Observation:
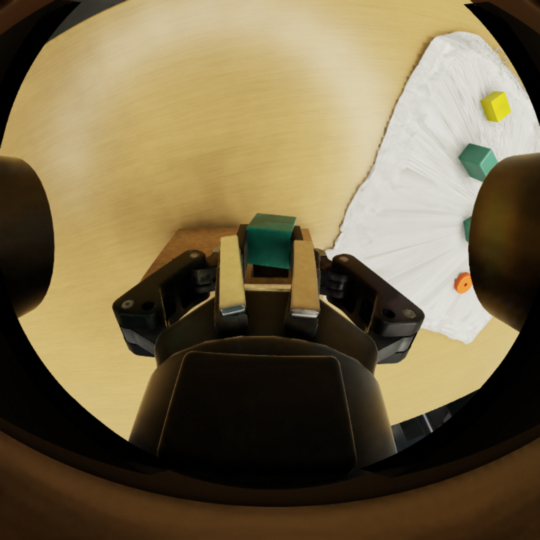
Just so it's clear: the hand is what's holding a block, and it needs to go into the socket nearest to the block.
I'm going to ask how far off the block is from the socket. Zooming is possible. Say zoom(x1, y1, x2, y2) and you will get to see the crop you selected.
zoom(200, 200, 330, 330)
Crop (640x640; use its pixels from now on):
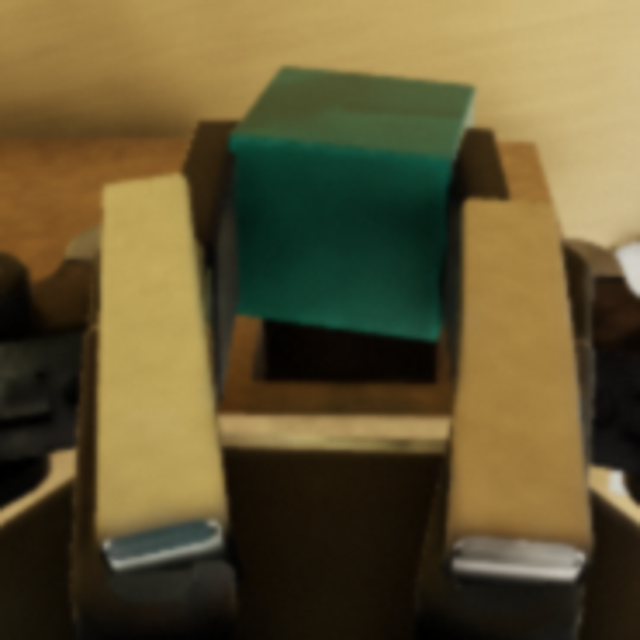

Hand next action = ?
Twist the block 11.6° counterclockwise, as seen from its back end. Shift the block 13 mm away from the camera. Then guide it straight in.

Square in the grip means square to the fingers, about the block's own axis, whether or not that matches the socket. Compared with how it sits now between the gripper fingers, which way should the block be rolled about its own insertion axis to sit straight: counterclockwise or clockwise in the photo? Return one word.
counterclockwise

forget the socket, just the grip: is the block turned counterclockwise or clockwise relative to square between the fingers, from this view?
clockwise

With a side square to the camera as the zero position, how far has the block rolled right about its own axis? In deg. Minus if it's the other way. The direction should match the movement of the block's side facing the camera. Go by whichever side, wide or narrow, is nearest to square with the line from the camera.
-11.0
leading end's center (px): [353, 282]
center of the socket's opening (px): [350, 335]
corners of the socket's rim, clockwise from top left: [262, 291], [440, 293], [449, 384], [250, 381]
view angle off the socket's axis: 59.5°
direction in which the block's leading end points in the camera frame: [-0.02, 0.84, 0.53]
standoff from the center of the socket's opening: 16 mm
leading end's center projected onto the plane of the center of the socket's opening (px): [351, 377]
